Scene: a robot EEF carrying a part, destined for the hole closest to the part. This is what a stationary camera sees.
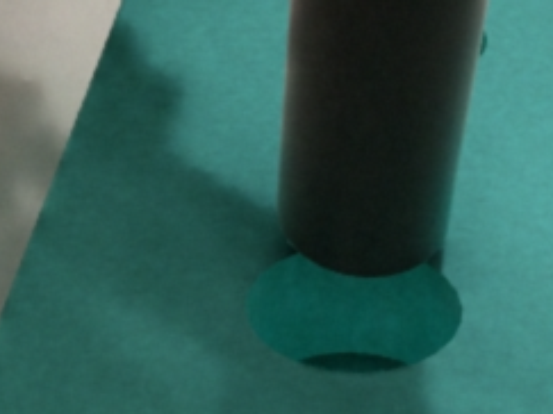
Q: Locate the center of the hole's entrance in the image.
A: (354, 306)
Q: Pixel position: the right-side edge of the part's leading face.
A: (449, 220)
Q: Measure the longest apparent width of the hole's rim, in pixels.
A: 217 px
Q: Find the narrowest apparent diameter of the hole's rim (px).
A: 127 px
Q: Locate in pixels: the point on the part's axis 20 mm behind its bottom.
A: (380, 74)
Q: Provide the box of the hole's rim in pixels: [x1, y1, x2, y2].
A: [245, 245, 462, 373]
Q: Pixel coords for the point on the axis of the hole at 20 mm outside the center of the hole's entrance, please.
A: (358, 137)
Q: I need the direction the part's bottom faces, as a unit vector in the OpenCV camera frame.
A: [-0.14, 0.55, 0.83]
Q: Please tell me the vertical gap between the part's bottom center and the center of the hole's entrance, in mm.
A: 2.7 mm
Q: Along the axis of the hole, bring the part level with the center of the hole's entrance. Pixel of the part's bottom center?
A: (362, 233)
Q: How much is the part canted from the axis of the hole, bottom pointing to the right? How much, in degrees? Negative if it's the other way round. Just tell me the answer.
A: -4
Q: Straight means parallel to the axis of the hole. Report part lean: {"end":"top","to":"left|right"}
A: {"end":"top","to":"right"}
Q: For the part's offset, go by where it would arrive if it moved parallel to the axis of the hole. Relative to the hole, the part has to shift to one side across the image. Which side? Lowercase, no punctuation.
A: left
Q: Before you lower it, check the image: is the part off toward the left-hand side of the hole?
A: No
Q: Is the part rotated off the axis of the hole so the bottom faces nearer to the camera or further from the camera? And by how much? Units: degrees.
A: further, 14°
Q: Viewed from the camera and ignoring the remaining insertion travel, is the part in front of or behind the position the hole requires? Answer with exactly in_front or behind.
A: behind
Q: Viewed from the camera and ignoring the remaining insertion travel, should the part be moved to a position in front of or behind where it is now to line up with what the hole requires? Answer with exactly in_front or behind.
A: in_front
